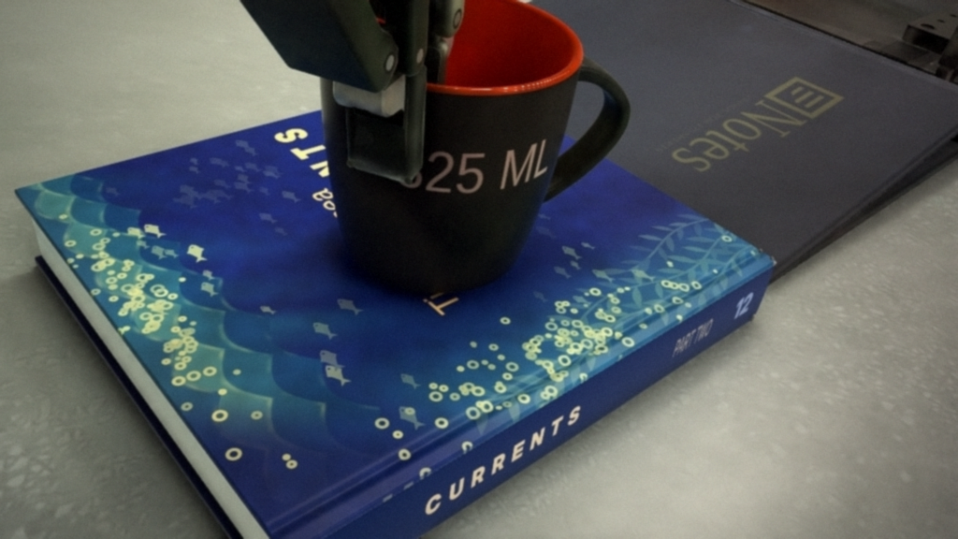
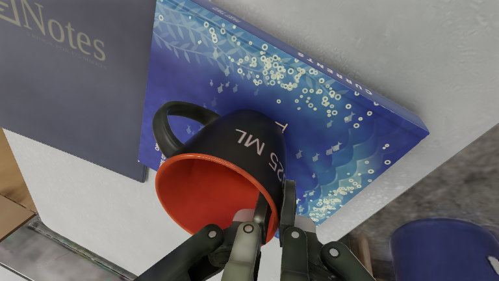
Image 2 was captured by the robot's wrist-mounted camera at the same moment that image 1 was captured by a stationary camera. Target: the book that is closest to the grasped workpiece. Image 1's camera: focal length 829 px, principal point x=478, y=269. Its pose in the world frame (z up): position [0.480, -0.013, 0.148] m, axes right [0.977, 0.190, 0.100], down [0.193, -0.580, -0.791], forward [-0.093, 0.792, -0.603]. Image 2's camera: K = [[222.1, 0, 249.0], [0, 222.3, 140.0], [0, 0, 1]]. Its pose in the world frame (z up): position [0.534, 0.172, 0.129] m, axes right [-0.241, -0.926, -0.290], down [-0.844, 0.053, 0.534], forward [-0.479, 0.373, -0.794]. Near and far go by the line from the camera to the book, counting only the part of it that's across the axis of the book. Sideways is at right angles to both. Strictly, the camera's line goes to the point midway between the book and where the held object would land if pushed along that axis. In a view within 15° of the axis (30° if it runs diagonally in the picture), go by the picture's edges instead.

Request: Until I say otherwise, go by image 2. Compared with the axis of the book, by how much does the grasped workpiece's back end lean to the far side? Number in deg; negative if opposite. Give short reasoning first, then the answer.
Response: Leading end at x=249, y=141
50 mm back along its center line: x=231, y=174
If it were straight, that would be at x=231, y=175
The difference has a component of 0.5 px to the near side
At about 0.86 px/mm, that's 0.5 / 0.86 = 0.6 mm
Its back end leans asin(0.6 / 50) = 1° that way, so its leading end points to the far side
So: -1
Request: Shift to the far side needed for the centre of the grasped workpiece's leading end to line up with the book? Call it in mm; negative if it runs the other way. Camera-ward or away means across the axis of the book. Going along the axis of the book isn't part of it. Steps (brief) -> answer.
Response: Image 2: leading end at x=249, y=141, book at x=243, y=151
Image 1: leading end at x=432, y=237, book at x=404, y=224
Let g be the gap along the axis, d the offset away from image 2's camera, and s the offset to the right in image 2
s ≈ 0.5 mm
In image 2 it looks -11.3 mm out along the axis: 0.65 g + 0.76 d = -11.3
In image 1 it looks 11.5 mm across the axis (right is positive): -0.63 d - 0.78 s = 11.5
Solving: g = 4.7 mm, d = -18.9 mm
So: 18.9
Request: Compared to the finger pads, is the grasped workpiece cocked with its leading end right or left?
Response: right
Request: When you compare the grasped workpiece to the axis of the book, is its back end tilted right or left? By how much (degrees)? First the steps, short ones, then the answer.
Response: Leading end at x=249, y=141
50 mm back along its center line: x=231, y=174
If it were straight, that would be at x=231, y=175
The difference has a component of 0.4 px left
At about 1.25 px/mm, that's 0.4 / 1.25 = 0.3 mm
Its back end leans asin(0.3 / 50) = 0° that way
So: 0°
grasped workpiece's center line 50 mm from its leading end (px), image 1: x=443, y=125
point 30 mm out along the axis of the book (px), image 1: x=408, y=161
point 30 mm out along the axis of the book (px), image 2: x=233, y=170
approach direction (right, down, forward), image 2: [0.29, -0.53, 0.79]
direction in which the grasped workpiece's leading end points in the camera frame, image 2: [0.29, -0.52, 0.80]
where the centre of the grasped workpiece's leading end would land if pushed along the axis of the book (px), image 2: x=250, y=139
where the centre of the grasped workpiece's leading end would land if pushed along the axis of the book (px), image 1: x=431, y=246
